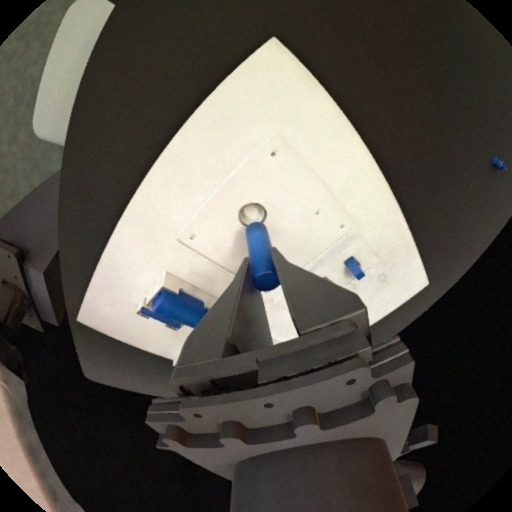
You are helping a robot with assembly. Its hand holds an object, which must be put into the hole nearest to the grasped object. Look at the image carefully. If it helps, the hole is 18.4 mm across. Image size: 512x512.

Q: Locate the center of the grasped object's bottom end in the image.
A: (256, 231)

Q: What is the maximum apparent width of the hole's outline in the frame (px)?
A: 24 px

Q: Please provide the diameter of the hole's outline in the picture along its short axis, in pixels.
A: 21 px

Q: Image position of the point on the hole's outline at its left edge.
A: (240, 218)

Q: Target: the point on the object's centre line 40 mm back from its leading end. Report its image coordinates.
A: (264, 270)

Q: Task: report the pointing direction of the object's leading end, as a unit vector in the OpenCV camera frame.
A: [-0.12, -0.64, 0.76]

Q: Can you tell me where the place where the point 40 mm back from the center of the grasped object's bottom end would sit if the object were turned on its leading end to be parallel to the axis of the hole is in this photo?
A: (264, 271)

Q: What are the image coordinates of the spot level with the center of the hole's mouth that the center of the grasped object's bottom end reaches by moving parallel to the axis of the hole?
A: (253, 217)

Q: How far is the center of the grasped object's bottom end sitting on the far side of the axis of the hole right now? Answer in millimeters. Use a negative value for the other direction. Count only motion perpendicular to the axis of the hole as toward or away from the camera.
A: 1.8

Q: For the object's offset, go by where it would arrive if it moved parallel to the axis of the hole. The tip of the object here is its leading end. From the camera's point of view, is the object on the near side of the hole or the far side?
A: The far side.

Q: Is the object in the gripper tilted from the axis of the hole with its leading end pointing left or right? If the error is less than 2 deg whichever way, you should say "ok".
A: ok

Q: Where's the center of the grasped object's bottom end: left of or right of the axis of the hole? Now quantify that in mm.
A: Right, 0.4 mm
